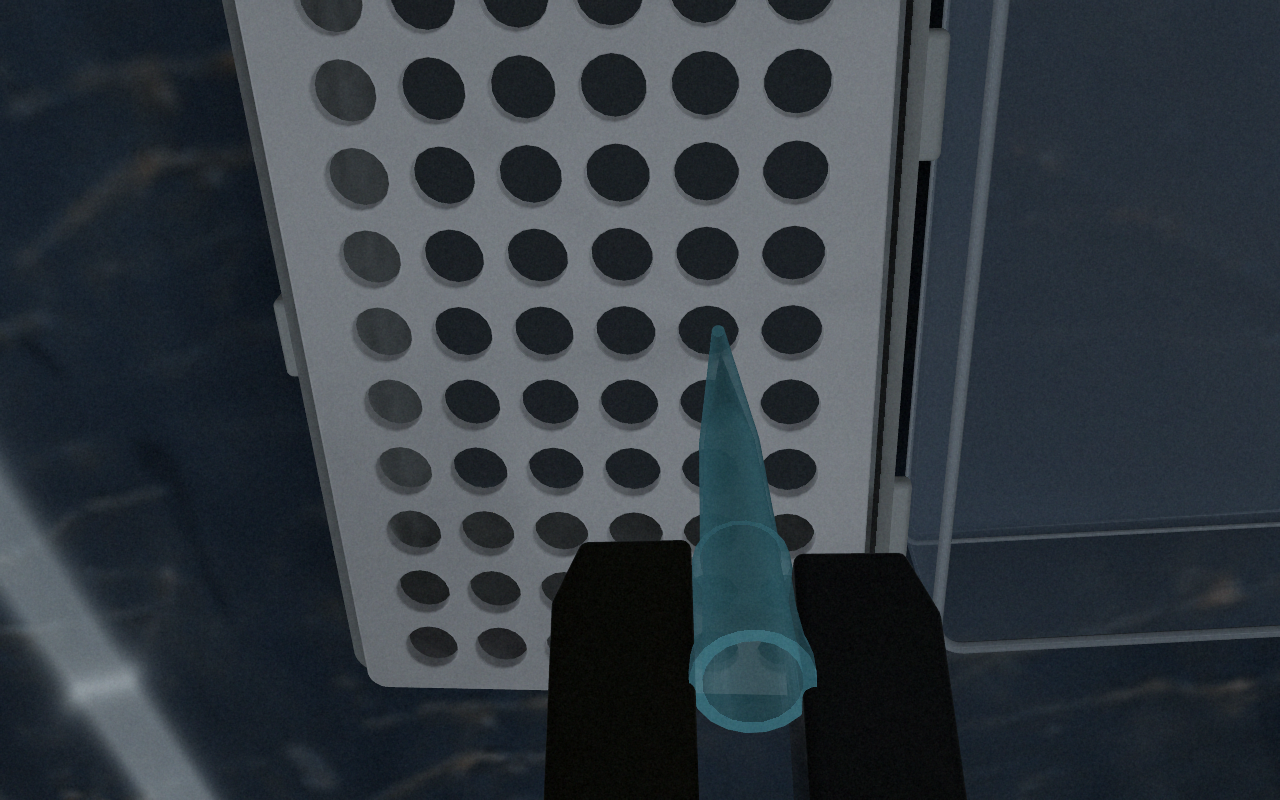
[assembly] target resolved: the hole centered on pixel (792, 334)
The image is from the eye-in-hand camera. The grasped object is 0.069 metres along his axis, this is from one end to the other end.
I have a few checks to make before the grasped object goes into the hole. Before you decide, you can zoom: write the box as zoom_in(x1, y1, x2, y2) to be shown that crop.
zoom_in(520, 210, 890, 580)
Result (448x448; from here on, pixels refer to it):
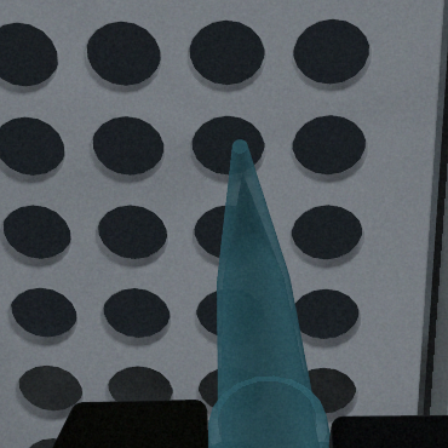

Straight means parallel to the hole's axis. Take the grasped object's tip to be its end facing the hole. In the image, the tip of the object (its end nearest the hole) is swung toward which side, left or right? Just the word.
left

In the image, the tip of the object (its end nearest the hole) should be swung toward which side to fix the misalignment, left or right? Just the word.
right

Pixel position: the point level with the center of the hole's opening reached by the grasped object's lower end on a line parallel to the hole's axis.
[240, 139]

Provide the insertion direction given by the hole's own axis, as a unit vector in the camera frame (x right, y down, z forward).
[0.07, -0.49, 0.87]

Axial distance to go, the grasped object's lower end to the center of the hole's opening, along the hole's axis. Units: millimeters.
1.6 mm

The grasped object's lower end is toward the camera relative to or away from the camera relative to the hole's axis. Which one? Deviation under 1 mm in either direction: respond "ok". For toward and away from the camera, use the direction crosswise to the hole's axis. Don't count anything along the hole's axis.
toward

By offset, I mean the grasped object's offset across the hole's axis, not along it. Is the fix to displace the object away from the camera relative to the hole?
Yes

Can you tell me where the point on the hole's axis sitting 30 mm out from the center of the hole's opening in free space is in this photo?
[342, 304]

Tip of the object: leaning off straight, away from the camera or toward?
Away

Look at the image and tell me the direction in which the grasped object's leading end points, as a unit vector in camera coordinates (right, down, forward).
[0.02, -0.42, 0.91]

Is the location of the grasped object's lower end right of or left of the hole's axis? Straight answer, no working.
left

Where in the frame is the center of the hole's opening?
[329, 150]

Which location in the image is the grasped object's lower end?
[240, 146]

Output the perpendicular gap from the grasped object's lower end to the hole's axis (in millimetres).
9.3 mm
